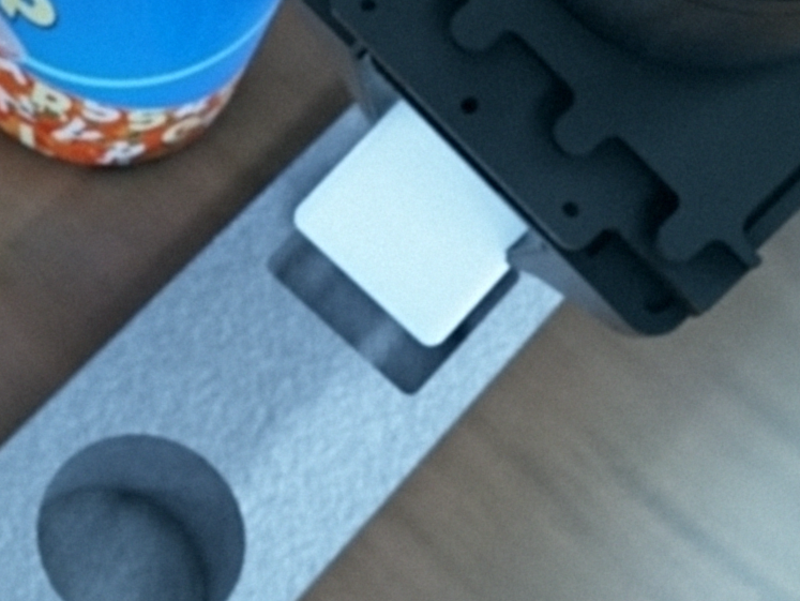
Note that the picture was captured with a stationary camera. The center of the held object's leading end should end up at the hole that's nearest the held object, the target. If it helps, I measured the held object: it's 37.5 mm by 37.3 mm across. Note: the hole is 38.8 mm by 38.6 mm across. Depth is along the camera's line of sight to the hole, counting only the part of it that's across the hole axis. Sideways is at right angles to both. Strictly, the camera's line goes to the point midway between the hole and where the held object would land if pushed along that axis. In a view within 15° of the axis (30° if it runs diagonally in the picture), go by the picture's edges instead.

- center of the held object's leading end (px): (417, 224)
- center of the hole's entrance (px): (395, 269)
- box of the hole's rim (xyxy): [260, 144, 525, 401]
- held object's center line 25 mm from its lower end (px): (456, 177)
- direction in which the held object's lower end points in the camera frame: [-0.23, 0.34, 0.91]
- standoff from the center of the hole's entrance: 3.2 mm
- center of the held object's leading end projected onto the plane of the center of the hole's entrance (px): (412, 231)

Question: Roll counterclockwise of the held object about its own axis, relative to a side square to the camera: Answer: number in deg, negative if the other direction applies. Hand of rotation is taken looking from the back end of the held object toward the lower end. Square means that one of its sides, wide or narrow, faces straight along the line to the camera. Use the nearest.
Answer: -3

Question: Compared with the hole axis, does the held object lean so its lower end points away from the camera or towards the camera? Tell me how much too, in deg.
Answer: away, 5°

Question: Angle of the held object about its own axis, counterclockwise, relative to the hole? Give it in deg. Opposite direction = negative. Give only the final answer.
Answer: 0

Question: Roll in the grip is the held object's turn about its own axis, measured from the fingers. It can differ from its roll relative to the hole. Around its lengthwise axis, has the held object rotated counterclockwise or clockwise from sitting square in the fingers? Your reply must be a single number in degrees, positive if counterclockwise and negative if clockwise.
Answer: 3

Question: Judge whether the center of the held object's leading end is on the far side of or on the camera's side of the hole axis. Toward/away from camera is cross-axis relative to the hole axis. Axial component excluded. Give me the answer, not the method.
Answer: far side

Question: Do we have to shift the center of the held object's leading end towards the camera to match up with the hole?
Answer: yes
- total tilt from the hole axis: 5°
